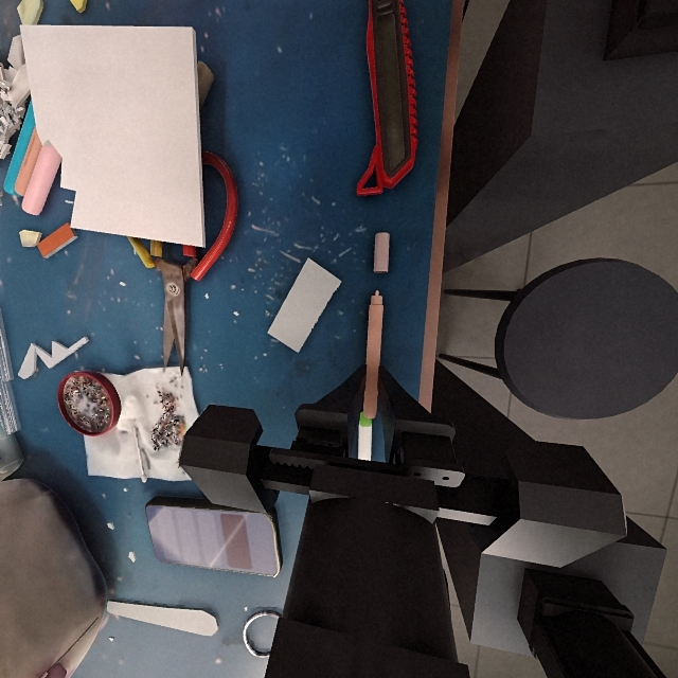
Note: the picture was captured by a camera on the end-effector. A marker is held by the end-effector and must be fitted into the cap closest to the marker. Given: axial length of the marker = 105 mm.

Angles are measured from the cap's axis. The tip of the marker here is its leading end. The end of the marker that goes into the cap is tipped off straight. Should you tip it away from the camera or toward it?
toward
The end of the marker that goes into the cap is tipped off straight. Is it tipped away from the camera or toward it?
away
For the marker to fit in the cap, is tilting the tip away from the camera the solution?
No
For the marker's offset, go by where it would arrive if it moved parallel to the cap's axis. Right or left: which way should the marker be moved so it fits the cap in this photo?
right
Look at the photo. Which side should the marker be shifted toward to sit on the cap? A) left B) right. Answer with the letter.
B
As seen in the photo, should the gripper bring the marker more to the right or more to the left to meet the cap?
It should bring it more to the right.
